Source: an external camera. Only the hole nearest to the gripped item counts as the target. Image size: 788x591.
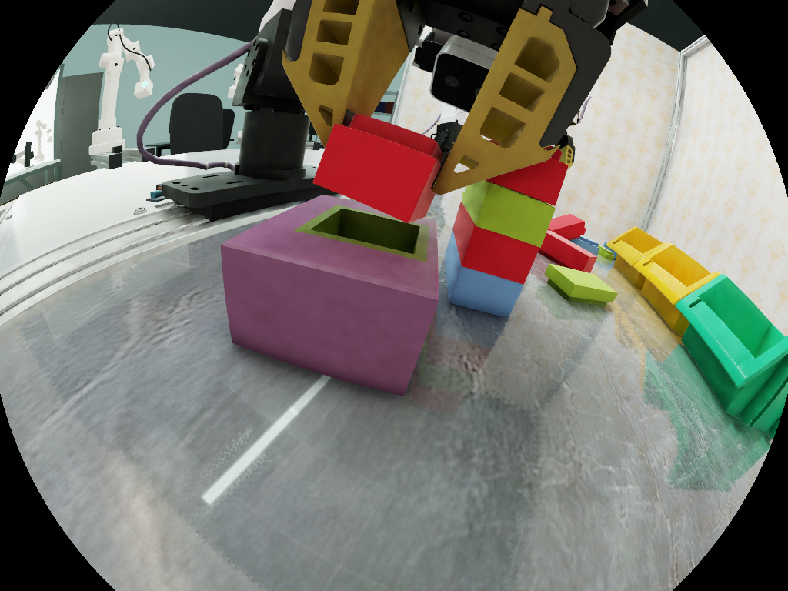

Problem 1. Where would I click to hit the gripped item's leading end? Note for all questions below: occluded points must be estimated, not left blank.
[375, 200]

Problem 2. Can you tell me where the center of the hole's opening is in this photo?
[372, 226]

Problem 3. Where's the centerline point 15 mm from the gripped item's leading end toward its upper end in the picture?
[392, 159]

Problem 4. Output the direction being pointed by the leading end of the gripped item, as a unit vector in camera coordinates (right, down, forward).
[-0.38, 0.83, 0.40]

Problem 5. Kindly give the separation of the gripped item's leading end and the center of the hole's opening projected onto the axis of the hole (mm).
9 mm

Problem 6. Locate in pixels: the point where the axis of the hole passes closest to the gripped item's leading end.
[377, 201]

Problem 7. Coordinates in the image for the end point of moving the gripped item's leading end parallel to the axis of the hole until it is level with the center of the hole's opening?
[369, 226]

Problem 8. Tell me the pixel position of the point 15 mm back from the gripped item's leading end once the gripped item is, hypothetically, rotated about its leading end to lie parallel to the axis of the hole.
[384, 156]

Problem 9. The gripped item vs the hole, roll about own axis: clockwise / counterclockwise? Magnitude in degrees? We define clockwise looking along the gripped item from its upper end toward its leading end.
clockwise, 9.4 degrees

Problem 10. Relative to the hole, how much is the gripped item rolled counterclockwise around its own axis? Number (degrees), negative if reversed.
-9.4

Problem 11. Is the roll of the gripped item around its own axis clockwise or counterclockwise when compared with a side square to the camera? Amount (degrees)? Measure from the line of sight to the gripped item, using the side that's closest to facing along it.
clockwise, 17.1 degrees

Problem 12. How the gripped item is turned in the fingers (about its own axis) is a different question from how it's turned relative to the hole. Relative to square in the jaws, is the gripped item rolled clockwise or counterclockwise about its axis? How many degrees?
clockwise, 6.0 degrees

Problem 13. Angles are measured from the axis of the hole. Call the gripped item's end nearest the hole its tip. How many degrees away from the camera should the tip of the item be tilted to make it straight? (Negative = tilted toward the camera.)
4.2°

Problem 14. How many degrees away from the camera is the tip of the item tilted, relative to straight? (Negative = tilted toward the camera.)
-4.2°

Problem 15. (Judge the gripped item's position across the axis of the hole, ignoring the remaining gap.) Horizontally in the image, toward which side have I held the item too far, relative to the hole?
The left.

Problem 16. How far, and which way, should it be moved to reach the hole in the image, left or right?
1 mm right
